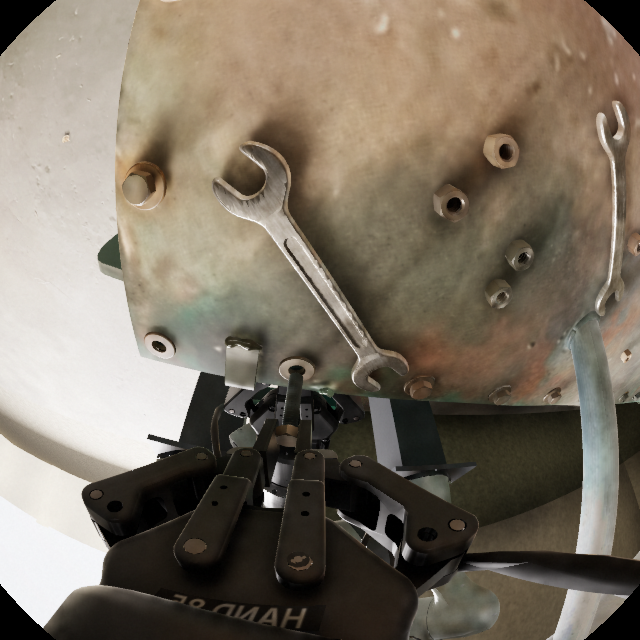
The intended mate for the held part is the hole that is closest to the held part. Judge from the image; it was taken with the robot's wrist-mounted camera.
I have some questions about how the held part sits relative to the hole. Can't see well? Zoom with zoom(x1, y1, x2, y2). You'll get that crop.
zoom(240, 330, 340, 430)
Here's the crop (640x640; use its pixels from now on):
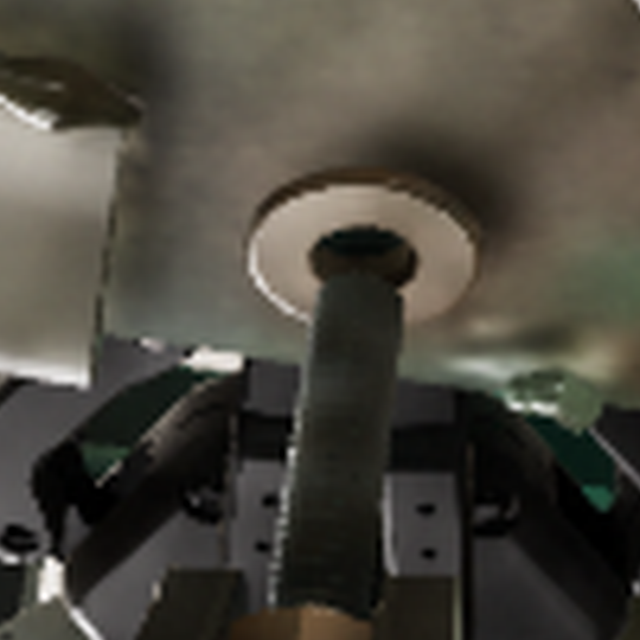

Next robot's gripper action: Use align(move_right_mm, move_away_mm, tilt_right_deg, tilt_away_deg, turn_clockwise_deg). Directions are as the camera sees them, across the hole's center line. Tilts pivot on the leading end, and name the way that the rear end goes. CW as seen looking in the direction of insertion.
align(0.1, -1.5, 3, 0, 0)

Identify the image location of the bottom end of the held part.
[360, 297]

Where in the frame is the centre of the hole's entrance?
[364, 261]

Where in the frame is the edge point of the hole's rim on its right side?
[420, 265]

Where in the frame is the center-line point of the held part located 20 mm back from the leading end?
[338, 460]

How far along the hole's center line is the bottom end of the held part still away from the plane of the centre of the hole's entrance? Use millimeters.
3.3 mm

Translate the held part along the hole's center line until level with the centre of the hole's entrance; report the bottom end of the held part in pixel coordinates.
[362, 271]

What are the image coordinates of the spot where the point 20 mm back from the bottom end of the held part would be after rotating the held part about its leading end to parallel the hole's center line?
[351, 462]
